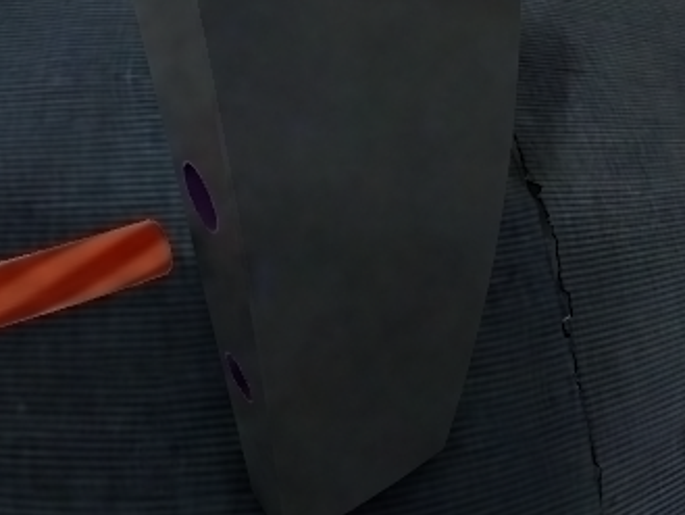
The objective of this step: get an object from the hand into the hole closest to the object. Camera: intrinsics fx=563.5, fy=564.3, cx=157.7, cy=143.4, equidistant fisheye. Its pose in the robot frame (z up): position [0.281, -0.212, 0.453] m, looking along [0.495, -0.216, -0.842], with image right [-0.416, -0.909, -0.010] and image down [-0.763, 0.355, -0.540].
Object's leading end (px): (159, 246)
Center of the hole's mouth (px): (199, 197)
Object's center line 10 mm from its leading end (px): (97, 265)
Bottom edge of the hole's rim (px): (214, 231)
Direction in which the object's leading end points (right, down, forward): [0.89, -0.22, 0.40]
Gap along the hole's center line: 7 mm
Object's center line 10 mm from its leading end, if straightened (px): (97, 272)
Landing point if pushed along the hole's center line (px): (203, 227)

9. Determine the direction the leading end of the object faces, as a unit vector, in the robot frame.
[-0.01, -0.97, -0.23]

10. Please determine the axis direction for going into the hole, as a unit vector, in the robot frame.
[0.00, -1.00, 0.00]

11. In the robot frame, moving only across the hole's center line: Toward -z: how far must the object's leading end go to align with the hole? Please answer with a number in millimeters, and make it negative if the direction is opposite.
-6

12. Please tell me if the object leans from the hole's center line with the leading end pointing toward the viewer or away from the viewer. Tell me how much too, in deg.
12° away

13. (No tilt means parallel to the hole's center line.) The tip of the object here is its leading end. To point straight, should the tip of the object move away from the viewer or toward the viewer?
toward

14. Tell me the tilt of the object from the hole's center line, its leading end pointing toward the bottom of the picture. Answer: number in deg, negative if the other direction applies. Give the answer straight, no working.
5

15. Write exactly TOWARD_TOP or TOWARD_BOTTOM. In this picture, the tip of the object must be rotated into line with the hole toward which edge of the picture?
TOWARD_TOP

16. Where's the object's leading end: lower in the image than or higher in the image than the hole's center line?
Lower

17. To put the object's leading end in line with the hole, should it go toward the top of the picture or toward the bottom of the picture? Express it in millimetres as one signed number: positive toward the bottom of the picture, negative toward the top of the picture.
-4

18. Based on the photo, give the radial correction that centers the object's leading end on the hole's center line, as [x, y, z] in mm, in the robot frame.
[2.1, 0.0, 6.4]

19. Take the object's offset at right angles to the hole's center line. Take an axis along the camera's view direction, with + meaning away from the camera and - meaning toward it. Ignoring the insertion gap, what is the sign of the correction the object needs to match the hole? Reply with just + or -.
-

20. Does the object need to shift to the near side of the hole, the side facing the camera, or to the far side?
near
